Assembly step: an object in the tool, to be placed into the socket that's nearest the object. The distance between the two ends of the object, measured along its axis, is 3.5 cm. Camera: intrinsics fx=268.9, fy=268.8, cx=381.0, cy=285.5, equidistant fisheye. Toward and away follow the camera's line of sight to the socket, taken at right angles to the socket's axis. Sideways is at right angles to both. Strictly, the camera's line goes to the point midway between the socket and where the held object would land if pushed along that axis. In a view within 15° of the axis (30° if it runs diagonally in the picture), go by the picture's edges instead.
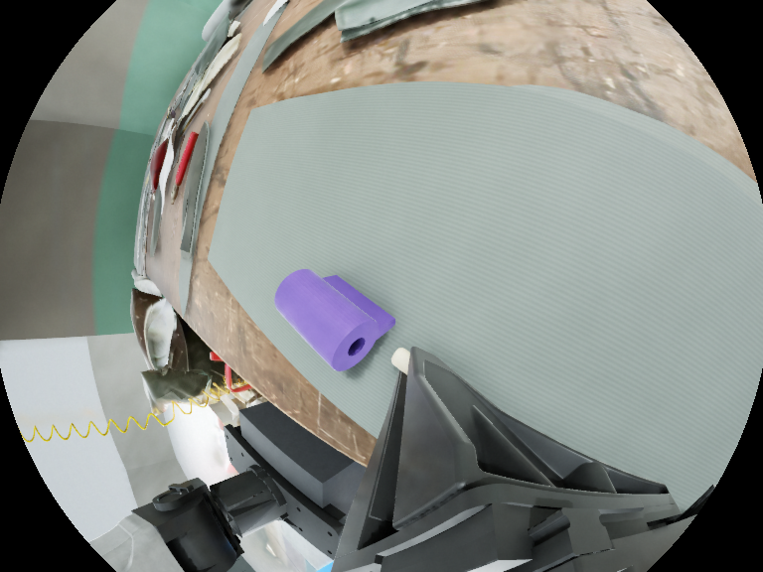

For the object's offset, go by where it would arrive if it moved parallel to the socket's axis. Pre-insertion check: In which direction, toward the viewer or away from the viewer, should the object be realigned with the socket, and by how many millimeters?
Toward the viewer, 5.2 mm
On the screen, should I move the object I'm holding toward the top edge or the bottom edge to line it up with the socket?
bottom
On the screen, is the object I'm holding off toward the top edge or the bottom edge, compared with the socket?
top
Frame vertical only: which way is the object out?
Toward the top
